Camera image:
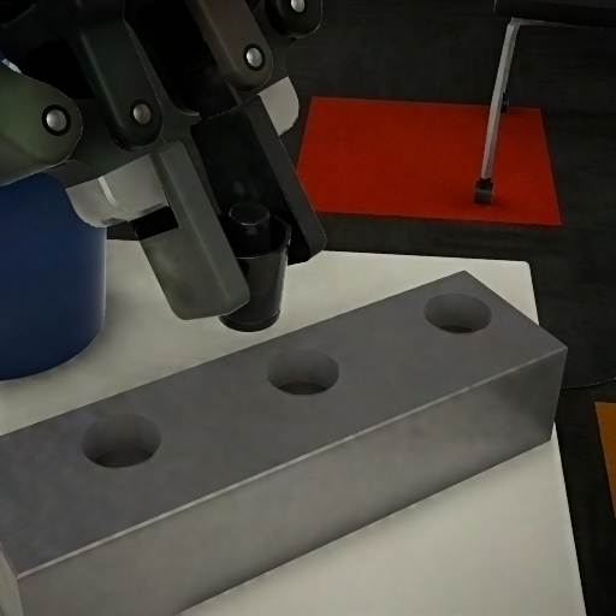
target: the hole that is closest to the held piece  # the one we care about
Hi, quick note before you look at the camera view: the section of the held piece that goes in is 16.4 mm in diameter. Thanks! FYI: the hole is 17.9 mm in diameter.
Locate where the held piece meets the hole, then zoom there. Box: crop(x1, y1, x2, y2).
crop(100, 160, 440, 500)
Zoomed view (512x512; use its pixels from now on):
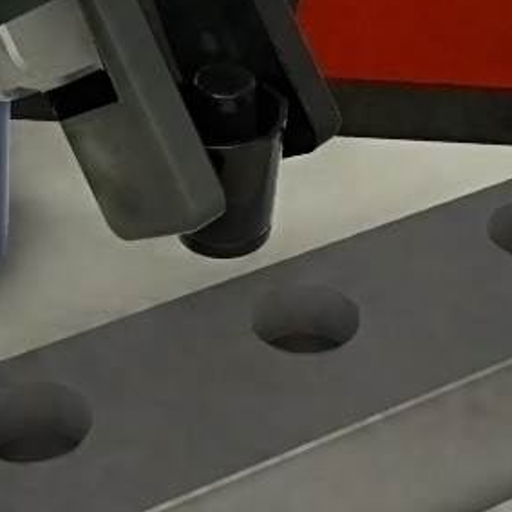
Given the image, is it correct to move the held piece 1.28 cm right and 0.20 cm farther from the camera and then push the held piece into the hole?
Not yet. Swing the held piece's rear end 5 degrees farther from the camera, pivoting on its leading end. Then make that move, and guide it straight in.
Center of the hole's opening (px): (305, 317)
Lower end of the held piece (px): (223, 228)
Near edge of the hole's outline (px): (306, 354)
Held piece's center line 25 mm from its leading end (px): (224, 95)
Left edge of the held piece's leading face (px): (174, 227)
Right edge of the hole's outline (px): (361, 317)
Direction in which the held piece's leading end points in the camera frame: [-0.04, 0.76, 0.64]
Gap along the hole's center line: 1.92 cm
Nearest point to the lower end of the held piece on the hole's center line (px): (306, 220)
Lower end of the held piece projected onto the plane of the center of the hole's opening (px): (225, 326)
